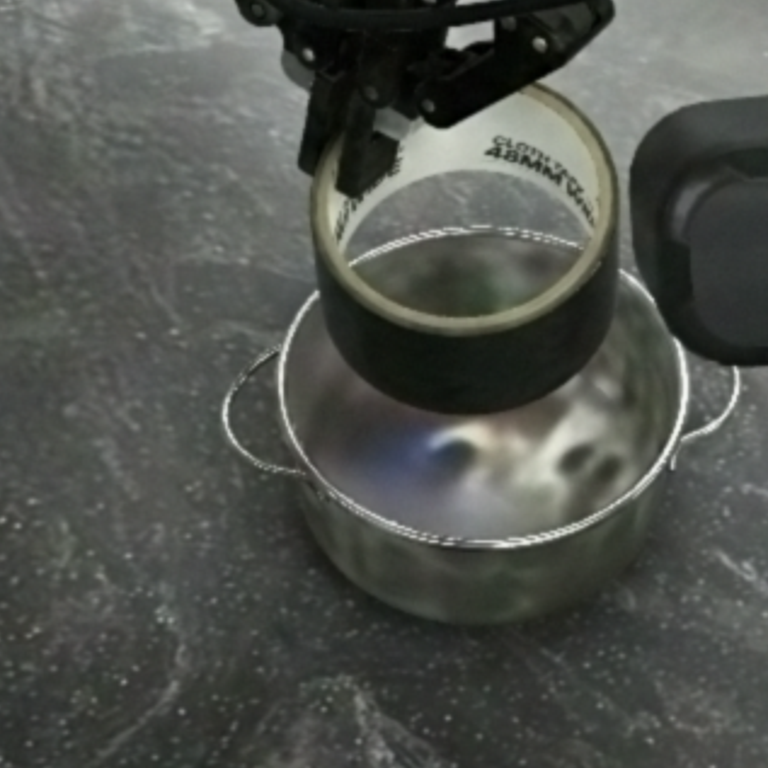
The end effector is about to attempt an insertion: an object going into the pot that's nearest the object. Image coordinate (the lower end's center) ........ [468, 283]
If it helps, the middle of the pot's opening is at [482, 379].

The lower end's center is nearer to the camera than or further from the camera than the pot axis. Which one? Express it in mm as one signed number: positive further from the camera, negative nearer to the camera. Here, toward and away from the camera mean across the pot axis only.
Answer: +15
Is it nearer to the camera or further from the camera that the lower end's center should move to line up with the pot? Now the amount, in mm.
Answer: nearer, 15 mm
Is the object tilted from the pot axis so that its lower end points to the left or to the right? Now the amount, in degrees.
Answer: right, 2°
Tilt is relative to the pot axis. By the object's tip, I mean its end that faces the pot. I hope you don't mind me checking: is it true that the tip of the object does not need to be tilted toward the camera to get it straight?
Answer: No
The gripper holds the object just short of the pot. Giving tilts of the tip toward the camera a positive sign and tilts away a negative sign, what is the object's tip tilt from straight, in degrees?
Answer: -12°
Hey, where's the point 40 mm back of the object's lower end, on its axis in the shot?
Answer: [464, 214]
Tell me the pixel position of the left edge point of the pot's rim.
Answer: [284, 375]
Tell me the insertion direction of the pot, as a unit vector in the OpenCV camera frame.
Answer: [0.01, 0.63, 0.78]
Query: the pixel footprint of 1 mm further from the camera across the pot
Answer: 2.6
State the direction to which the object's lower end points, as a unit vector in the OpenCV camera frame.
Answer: [0.06, 0.45, 0.89]
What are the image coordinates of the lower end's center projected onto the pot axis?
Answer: [483, 322]
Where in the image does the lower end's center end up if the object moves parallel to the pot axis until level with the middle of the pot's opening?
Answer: [467, 340]
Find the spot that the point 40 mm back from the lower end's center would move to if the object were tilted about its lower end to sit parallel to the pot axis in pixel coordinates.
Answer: [470, 190]
